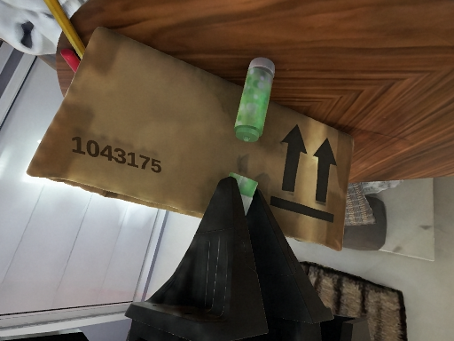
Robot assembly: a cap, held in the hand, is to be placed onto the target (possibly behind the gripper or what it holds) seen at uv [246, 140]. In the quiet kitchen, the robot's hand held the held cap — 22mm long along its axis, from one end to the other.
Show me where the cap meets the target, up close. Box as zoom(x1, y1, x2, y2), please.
zoom(190, 110, 290, 210)
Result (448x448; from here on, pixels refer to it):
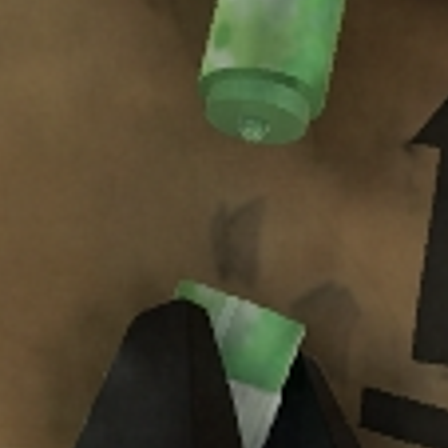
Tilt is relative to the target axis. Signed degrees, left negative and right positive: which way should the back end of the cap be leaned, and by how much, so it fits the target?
+10°
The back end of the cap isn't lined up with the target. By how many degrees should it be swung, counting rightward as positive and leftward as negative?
+10°
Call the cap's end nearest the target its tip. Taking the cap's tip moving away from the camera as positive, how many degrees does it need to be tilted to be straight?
11°
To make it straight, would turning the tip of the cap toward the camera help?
No
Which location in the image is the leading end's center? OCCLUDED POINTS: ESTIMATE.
(242, 302)
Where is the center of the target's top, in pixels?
(251, 136)
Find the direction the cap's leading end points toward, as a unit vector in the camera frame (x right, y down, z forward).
[0.37, -0.93, 0.06]
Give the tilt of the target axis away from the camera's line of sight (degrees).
66
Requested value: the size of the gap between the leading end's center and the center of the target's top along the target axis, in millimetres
23.8
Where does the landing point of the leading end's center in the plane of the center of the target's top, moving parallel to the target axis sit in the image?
(274, 145)
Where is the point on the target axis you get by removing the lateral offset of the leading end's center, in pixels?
(218, 294)
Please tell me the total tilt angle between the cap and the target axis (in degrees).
14
